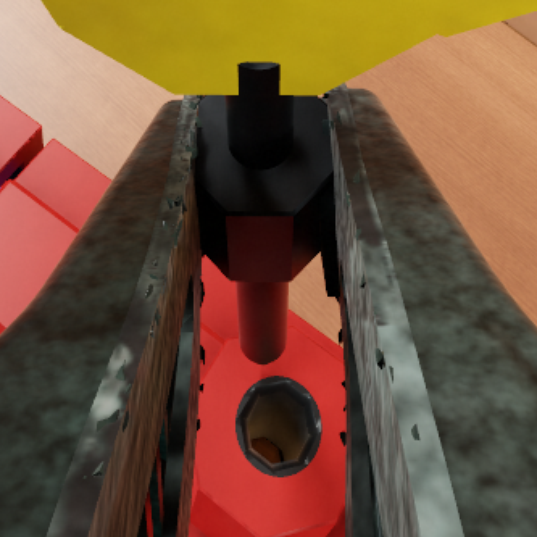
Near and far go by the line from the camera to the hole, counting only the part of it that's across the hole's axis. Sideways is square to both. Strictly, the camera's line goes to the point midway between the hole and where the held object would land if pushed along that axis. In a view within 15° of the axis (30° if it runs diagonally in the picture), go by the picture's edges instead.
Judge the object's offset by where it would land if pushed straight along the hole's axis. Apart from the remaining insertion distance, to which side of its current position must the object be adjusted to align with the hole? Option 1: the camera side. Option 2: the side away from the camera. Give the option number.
1

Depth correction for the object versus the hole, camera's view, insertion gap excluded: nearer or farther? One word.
nearer

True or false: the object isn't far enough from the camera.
False

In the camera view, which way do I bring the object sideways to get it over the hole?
To the right

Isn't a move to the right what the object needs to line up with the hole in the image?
Yes

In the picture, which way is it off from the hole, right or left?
left

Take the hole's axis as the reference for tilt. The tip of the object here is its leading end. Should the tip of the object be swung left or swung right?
It should be swung left.

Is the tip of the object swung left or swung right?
It's swung right.

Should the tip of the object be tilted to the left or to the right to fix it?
The tip should be tilted to the left.
